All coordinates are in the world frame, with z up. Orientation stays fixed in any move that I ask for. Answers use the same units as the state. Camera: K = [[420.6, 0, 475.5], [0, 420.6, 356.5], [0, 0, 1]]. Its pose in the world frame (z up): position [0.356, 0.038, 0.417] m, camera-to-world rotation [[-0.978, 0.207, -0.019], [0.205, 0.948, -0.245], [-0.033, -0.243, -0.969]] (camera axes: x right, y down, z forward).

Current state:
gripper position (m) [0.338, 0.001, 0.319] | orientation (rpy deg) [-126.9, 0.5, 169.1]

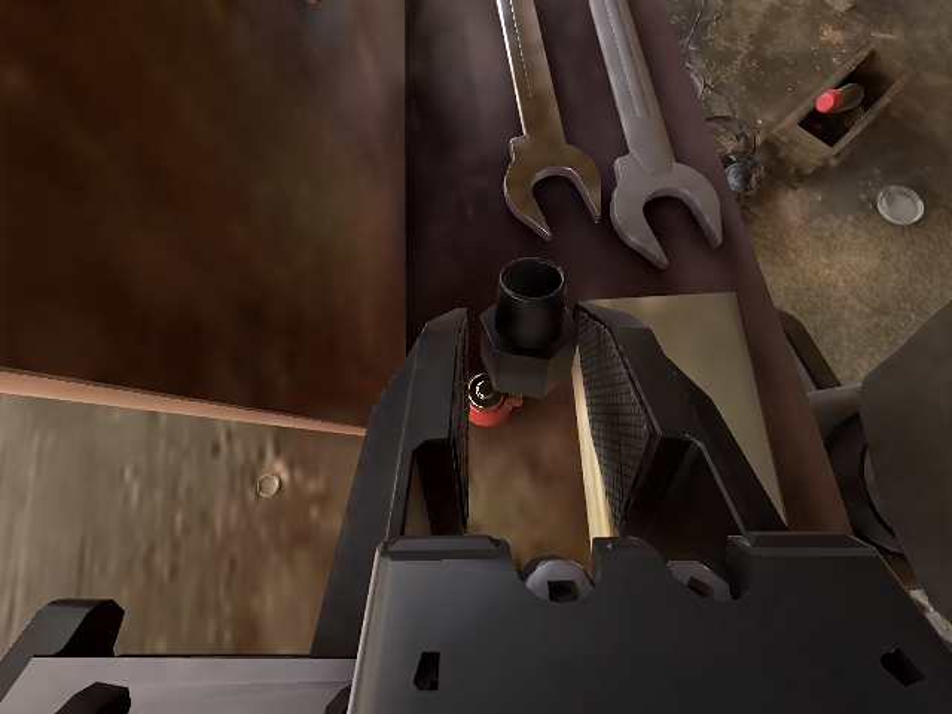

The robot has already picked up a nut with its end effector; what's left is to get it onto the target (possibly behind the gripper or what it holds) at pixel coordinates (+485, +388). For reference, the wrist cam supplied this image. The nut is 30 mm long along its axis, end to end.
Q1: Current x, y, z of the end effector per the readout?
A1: [0.338, 0.001, 0.319]
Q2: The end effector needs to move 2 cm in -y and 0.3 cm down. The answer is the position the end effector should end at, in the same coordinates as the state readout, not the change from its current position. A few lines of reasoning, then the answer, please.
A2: Now at [0.338, 0.001, 0.319]
Move by [0.000, -0.020, -0.003]
x: 0.338 + 0.000 = 0.338
y: 0.001 - 0.020 = -0.019
z: 0.319 - 0.003 = 0.316
So: [0.338, -0.019, 0.316]
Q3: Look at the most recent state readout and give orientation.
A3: [-126.9, 0.5, 169.1]
